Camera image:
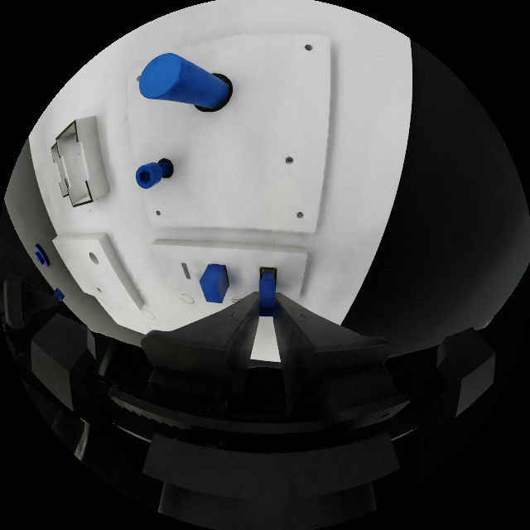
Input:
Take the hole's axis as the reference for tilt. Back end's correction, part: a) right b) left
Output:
b

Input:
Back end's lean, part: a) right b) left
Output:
a

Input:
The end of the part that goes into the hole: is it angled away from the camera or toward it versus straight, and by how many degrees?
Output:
Away from the camera, 3°
